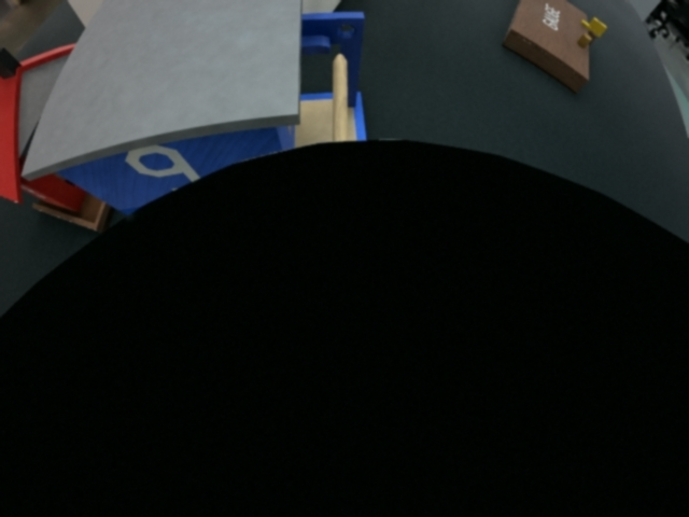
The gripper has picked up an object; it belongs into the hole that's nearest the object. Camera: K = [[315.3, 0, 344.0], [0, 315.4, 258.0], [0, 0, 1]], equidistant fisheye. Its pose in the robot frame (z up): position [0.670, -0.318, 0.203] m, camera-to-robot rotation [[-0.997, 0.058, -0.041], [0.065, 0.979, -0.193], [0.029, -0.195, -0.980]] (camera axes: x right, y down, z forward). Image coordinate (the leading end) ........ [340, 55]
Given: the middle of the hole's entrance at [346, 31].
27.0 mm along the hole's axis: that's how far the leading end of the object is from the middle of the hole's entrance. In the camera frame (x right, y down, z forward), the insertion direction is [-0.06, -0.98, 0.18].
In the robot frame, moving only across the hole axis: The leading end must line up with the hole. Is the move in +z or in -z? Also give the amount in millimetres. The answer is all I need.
-z, 1.9 mm
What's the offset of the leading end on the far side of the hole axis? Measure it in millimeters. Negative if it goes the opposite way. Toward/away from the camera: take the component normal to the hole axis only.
-2.5
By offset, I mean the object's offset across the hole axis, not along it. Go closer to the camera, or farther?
Farther.
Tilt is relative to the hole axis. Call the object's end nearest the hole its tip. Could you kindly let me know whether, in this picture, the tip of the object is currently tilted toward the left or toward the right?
The tip is tilted toward the right.
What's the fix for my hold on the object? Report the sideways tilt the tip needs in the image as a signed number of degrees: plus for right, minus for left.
-4°
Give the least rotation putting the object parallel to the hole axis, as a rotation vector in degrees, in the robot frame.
[11, 0, 3]
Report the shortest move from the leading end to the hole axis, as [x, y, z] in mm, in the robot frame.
[-5.9, 0.0, -1.9]
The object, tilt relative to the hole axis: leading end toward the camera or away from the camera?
toward
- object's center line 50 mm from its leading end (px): [339, 128]
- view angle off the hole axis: 38°
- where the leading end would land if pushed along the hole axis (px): [337, 29]
